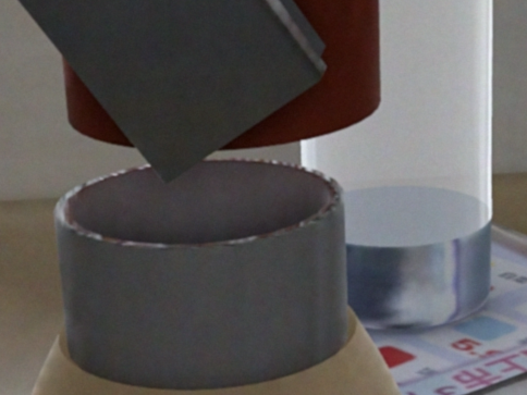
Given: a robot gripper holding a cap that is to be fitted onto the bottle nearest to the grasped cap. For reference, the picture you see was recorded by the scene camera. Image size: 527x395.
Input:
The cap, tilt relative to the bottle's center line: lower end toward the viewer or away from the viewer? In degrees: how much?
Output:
0 deg

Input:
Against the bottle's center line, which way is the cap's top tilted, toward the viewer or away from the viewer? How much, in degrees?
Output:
0 deg

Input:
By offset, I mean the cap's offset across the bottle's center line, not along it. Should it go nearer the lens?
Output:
Yes

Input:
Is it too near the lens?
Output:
No

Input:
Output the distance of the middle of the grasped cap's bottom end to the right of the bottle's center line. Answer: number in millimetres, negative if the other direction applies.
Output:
3.9

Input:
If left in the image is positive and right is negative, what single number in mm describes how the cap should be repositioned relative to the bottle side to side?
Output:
+3.9 mm
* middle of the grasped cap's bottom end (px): (223, 105)
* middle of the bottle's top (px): (198, 200)
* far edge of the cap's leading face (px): (219, 67)
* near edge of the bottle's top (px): (200, 250)
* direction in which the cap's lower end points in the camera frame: [0.06, 0.92, 0.38]
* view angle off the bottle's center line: 72 deg
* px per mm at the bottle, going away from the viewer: 2.5
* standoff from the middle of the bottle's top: 8.8 mm
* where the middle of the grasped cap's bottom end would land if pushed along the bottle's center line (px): (227, 170)
